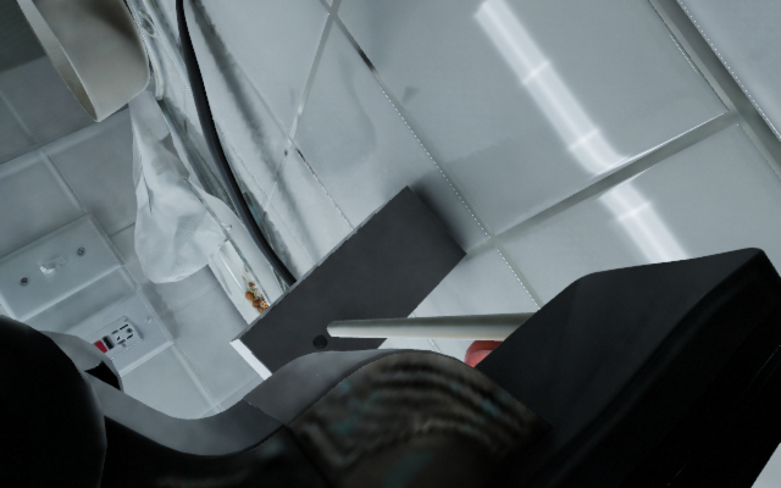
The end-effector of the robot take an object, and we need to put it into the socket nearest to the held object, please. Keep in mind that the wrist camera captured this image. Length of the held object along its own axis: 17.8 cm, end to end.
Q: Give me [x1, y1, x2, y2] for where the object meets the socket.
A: [260, 250, 390, 380]
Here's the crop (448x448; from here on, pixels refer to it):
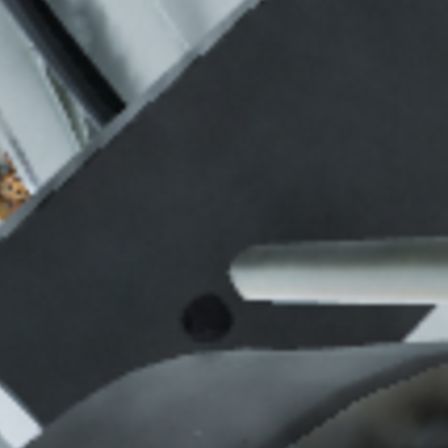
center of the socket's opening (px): (207, 319)
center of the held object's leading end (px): (255, 272)
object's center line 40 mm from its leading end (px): (409, 271)
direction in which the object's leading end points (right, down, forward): [-0.36, 0.14, 0.92]

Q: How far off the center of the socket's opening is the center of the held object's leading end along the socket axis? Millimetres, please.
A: Can't tell exactly when looking along the axis: roughly 25 to 47 mm. A look from the side would help.
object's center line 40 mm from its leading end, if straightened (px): (401, 241)
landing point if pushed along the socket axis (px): (177, 289)

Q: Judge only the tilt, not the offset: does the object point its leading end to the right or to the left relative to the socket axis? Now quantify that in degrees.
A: left, 1.0 degrees

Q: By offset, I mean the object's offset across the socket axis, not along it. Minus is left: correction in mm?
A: 3.3 mm

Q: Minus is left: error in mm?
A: -3.3 mm

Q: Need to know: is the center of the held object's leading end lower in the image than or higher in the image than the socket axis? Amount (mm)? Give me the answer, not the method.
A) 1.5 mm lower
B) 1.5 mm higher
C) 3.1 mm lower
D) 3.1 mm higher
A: D

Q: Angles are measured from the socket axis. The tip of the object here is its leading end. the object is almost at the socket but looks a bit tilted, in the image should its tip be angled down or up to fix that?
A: its tip should be angled down.
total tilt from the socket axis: 3.0 degrees
